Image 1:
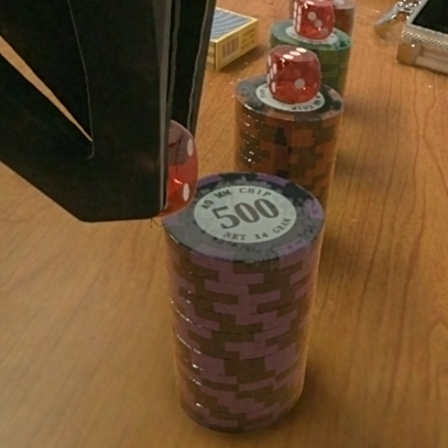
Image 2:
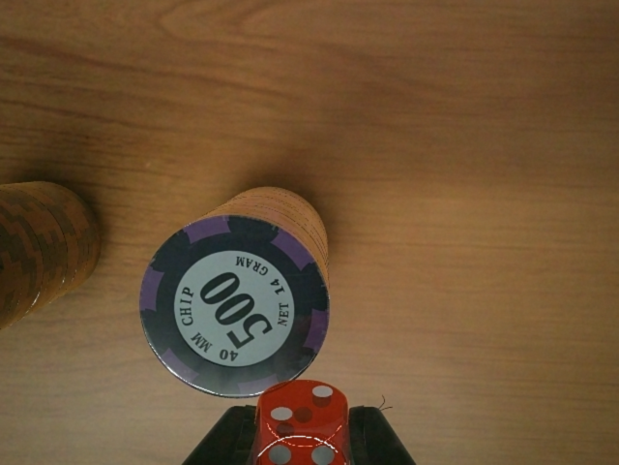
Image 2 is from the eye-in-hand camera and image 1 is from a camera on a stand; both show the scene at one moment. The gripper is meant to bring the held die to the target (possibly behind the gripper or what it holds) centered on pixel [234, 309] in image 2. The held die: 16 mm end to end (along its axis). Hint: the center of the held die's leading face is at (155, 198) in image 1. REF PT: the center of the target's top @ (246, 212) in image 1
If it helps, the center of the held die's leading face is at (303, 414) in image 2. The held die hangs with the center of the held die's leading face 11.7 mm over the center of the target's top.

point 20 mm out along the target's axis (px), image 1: (248, 144)
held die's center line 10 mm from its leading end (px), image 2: (302, 449)
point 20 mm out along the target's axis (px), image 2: (215, 346)
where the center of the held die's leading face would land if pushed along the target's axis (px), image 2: (304, 386)
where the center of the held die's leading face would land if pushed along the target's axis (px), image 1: (159, 239)
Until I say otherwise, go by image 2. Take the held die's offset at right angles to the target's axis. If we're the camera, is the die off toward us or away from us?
away from us
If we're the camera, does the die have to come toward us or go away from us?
toward us
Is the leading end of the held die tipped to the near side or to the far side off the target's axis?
near side
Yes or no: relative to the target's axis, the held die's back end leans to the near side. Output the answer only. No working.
no
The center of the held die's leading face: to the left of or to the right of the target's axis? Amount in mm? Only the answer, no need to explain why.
18 mm right
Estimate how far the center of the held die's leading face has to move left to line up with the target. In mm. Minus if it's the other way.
18
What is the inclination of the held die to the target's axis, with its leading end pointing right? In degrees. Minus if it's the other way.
-2
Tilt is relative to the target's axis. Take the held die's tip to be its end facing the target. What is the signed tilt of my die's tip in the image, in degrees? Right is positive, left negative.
-2°
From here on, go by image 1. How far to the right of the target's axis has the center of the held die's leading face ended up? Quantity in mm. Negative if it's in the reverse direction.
-20
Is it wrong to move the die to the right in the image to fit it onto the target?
No
